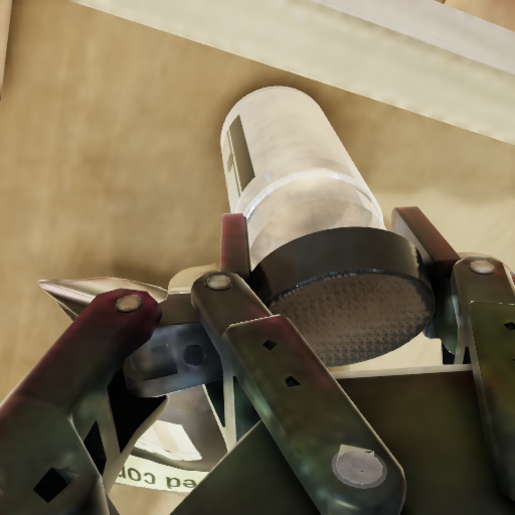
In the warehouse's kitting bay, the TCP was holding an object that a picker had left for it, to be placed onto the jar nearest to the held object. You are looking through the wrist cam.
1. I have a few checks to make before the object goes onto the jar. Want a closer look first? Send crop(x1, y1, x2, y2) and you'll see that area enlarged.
crop(190, 140, 450, 400)
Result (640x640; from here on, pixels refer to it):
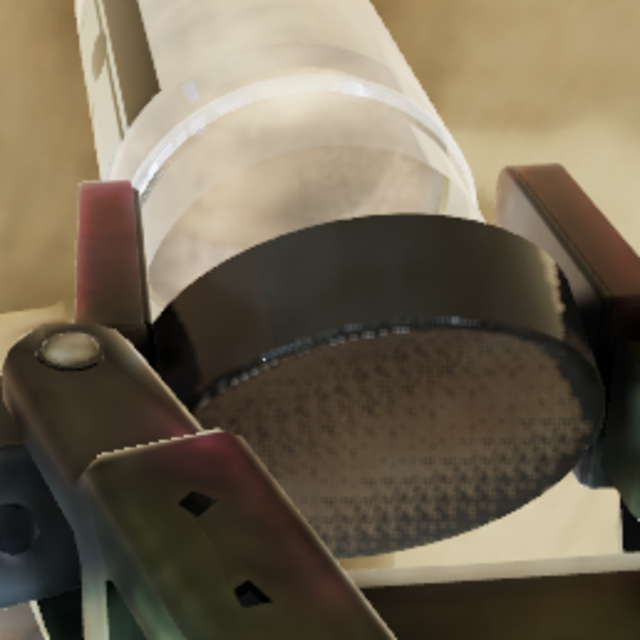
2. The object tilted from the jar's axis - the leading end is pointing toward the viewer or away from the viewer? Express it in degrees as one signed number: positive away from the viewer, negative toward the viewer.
-19
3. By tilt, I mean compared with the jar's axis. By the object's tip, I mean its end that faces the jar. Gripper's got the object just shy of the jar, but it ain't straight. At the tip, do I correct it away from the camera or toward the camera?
Away
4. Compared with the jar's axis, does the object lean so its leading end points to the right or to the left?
Right
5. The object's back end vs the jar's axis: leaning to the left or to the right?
Left
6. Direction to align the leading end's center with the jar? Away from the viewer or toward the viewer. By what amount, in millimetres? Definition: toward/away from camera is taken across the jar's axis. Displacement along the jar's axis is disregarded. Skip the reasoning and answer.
1 mm away
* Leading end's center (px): (353, 352)
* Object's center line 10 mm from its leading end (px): (372, 436)
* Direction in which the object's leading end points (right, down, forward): [-0.10, -0.79, 0.60]
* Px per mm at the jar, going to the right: 9.3
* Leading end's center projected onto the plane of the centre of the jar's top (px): (333, 297)
